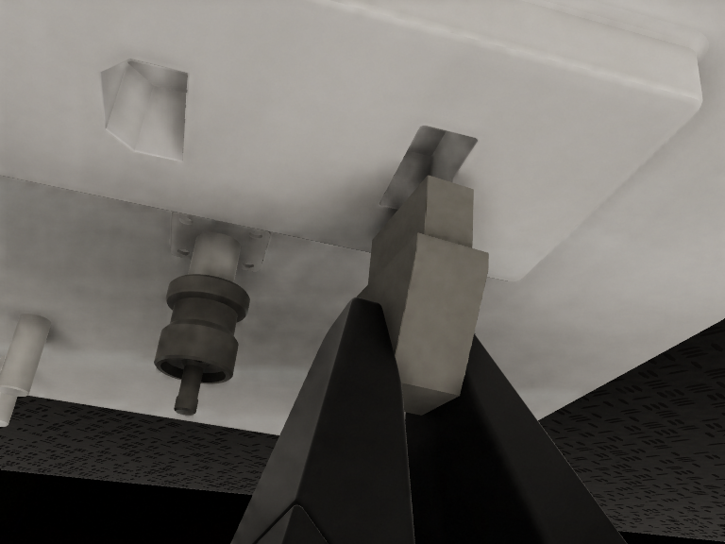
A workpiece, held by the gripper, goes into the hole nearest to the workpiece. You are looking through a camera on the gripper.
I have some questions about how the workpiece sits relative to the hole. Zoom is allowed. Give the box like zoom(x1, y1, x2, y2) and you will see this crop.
zoom(190, 0, 630, 440)
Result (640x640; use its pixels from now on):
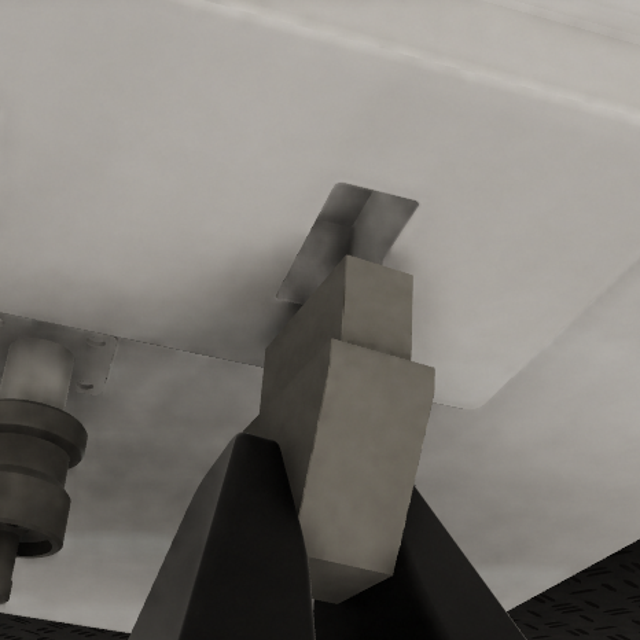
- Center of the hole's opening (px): (341, 254)
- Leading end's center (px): (334, 314)
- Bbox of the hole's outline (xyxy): [274, 182, 421, 315]
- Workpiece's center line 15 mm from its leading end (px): (325, 460)
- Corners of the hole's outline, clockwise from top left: (336, 182), (421, 203), (346, 315), (274, 299)
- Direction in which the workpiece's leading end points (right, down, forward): [0.09, -0.88, 0.46]
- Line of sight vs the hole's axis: 55 deg
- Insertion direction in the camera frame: [0.10, -0.89, 0.46]
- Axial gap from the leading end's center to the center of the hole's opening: 4 mm
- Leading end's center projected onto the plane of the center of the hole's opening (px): (337, 275)
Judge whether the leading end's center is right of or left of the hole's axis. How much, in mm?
0 mm
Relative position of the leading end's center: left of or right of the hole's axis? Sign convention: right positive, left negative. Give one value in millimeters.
0
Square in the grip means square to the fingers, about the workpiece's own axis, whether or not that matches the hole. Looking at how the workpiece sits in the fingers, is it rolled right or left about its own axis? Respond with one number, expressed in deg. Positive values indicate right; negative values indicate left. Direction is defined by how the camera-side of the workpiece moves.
-1
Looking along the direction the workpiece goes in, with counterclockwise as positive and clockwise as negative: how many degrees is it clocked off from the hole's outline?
-7°
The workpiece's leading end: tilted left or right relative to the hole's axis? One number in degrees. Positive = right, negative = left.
0
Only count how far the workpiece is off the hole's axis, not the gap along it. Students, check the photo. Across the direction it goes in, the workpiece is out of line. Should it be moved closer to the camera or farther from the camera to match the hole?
Closer
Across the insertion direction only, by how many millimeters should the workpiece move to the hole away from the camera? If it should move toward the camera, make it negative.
-3 mm
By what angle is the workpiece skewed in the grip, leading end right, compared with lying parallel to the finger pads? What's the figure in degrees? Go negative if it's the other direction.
0
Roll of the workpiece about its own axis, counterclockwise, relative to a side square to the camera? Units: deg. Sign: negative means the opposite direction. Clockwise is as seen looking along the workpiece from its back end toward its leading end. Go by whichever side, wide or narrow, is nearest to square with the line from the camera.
-24
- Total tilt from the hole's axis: 1 deg
